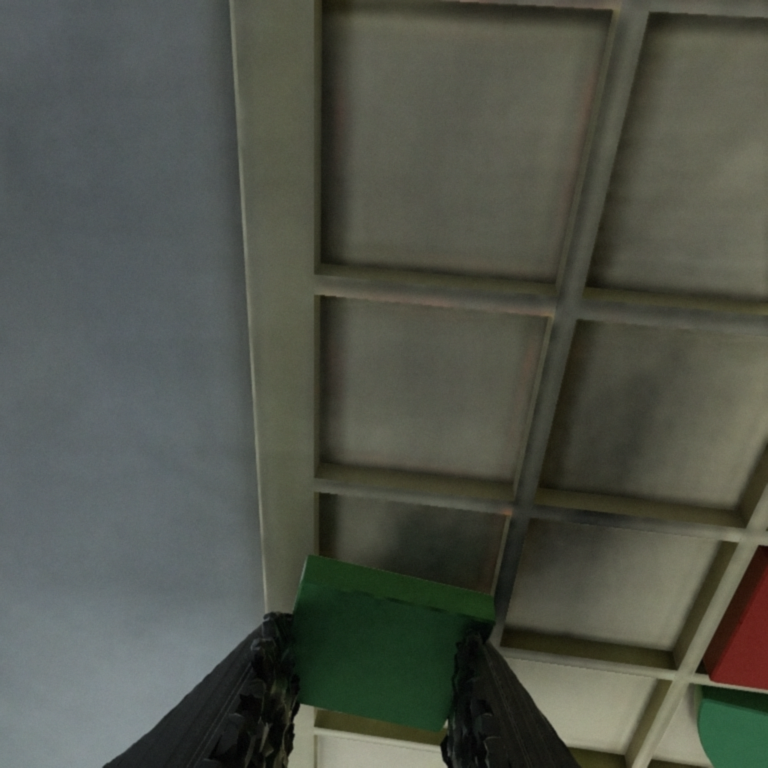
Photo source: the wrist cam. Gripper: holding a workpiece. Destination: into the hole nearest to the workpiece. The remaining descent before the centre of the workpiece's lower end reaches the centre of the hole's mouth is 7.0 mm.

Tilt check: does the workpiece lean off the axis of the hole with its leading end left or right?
Left
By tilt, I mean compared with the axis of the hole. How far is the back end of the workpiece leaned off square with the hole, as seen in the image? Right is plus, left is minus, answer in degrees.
3°
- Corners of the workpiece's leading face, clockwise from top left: [307, 551], [495, 594], [440, 704], [277, 669]
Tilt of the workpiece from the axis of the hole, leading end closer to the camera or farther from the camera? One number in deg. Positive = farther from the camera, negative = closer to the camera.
1
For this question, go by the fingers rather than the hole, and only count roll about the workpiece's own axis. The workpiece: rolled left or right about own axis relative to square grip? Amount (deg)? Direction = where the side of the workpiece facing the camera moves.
11° right
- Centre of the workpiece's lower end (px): [379, 634]
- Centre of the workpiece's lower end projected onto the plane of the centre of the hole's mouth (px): [385, 595]
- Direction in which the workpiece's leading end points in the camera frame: [0.07, -0.51, 0.86]
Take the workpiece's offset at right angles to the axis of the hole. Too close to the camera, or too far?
Too far.
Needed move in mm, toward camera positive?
5.6 mm
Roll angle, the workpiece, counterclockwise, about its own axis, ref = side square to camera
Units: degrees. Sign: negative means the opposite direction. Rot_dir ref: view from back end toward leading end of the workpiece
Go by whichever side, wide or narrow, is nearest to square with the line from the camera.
-10
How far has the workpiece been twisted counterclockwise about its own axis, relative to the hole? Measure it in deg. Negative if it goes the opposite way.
-11
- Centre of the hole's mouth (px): [404, 572]
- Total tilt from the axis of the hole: 3°
